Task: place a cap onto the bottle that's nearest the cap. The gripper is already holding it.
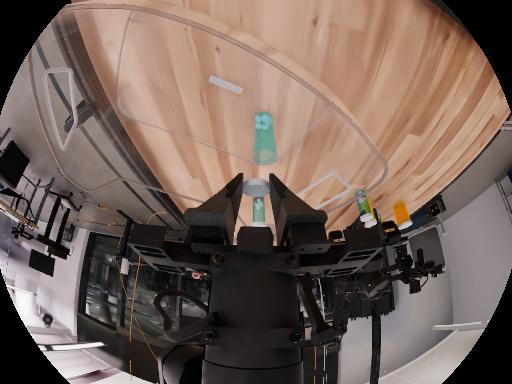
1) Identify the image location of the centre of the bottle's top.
[265, 158]

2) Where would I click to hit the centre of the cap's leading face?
[256, 185]

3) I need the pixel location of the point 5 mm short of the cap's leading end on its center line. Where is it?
[256, 189]

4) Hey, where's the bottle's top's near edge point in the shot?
[265, 149]

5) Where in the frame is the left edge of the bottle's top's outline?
[252, 158]

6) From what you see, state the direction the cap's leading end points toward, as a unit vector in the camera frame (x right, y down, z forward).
[0.01, -0.89, 0.46]

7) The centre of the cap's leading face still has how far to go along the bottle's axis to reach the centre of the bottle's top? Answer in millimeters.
16 mm

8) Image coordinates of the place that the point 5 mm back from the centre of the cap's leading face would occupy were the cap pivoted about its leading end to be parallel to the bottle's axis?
[256, 189]

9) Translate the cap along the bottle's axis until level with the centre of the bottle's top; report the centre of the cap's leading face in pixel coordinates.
[256, 171]

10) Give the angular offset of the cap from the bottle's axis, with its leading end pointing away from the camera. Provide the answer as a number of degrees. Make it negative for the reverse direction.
-4

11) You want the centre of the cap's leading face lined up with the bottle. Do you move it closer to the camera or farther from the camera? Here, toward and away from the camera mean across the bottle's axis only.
closer

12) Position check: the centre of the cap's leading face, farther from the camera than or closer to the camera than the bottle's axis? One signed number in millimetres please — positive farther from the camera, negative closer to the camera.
20

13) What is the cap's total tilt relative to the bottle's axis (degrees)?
4
